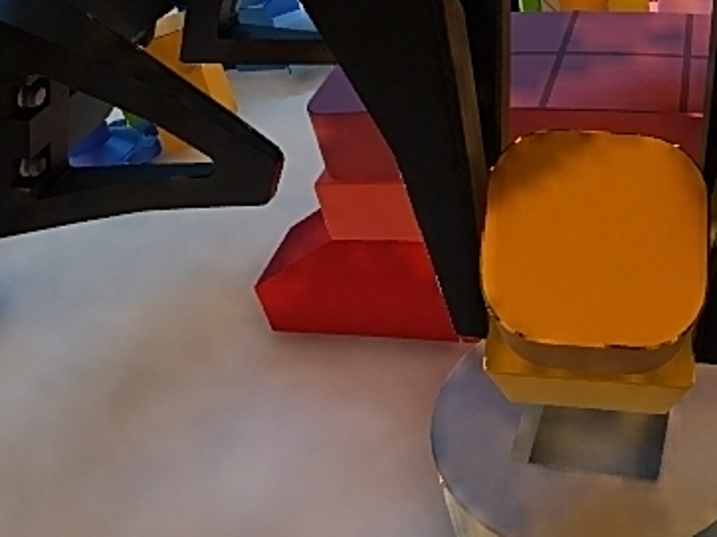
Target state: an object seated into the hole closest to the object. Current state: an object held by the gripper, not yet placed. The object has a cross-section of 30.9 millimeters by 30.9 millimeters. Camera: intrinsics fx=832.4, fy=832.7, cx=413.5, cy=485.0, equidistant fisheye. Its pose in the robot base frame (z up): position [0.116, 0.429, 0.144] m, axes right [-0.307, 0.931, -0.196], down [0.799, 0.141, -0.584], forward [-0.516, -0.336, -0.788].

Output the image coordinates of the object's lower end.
[593, 327]

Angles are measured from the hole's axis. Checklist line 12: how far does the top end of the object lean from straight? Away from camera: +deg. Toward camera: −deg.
-35°

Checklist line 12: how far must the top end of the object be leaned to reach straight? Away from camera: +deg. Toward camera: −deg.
35°

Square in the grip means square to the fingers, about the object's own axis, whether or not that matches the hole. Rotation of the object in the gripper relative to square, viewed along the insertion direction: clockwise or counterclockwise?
Counterclockwise

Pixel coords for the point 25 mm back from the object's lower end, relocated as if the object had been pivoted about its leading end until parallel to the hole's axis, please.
[586, 221]

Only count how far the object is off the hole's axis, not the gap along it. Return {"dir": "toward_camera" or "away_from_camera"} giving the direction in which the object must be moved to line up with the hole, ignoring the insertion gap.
{"dir": "away_from_camera"}

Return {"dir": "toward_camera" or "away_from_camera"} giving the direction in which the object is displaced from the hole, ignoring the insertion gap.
{"dir": "toward_camera"}

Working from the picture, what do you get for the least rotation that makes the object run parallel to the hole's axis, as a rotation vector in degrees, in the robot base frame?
[8, -34, 0]

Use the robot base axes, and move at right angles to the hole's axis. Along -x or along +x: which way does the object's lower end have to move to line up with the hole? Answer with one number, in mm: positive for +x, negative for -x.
-2.2

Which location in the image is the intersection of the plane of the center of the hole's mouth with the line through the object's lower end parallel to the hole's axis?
[597, 421]

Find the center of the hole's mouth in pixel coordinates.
[595, 413]

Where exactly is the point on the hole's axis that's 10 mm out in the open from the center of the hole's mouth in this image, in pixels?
[594, 381]

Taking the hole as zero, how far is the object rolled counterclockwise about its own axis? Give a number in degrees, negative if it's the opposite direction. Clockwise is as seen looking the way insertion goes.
6

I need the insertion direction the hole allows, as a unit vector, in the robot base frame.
[0.00, 0.00, -1.00]

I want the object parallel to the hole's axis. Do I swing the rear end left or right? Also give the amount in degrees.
1° left

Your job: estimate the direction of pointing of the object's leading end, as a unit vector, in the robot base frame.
[-0.56, -0.14, -0.82]

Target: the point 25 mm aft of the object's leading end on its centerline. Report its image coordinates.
[594, 296]
